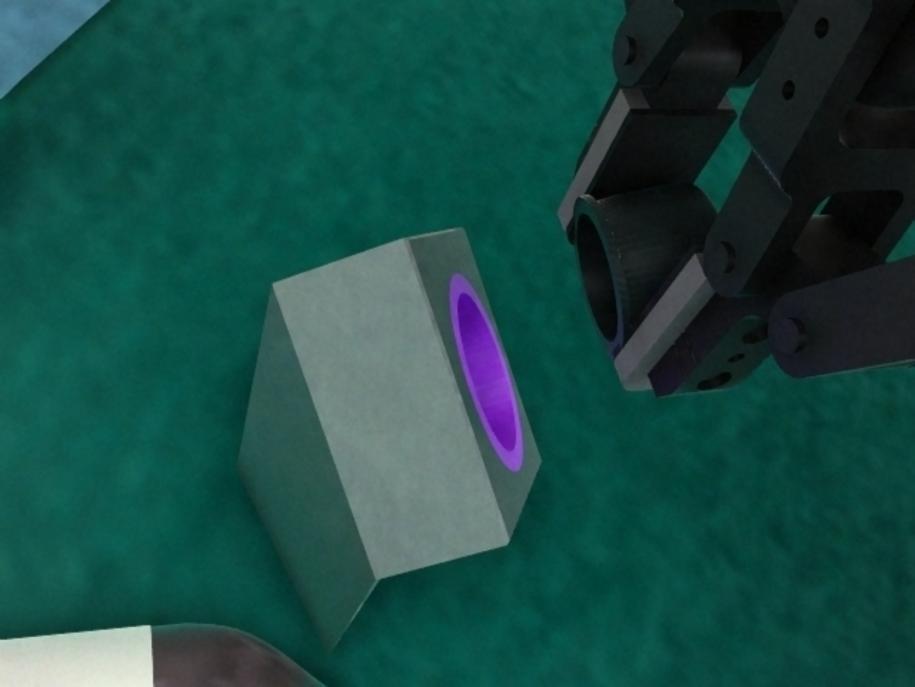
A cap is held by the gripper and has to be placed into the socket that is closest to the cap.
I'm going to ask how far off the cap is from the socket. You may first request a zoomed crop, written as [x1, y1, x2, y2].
[300, 140, 740, 580]
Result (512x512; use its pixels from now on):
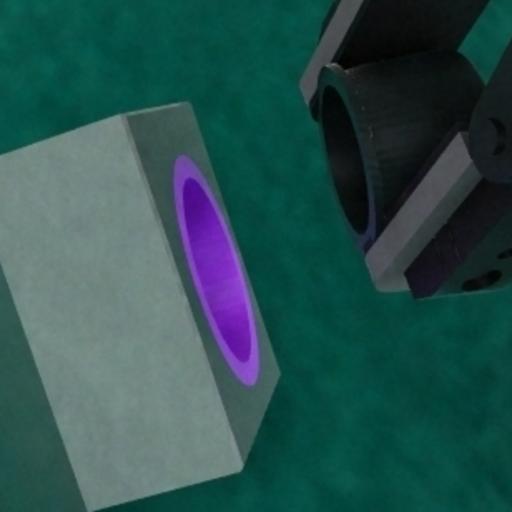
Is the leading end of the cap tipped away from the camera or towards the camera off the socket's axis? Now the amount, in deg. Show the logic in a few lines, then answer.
If it were straight, the cap would be seen about 86° from end-on
It's seen about 103° from end-on
Its tail end leans 103 - 86 = 17° away from the camera, so its leading end points towards the camera
Answer: Towards, 17°
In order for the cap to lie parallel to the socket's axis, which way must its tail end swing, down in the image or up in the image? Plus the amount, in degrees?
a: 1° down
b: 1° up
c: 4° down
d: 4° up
d
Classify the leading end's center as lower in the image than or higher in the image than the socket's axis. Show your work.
Leading end at (344, 160), socket at (218, 269)
Gap along the axis ≈ 25.8 mm
Pushed straight in, it lands at (198, 207)
Its miss has a component of 65.0 px up in the image
Scale that way ≈ 5.91 px/mm
Offset = 65.0 / 5.91 = 11.0 mm
Answer: Higher
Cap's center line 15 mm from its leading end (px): (431, 140)
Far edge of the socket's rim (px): (234, 261)
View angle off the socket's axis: 78°
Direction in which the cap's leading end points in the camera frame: [-0.97, 0.23, -0.07]
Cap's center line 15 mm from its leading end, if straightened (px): (433, 131)
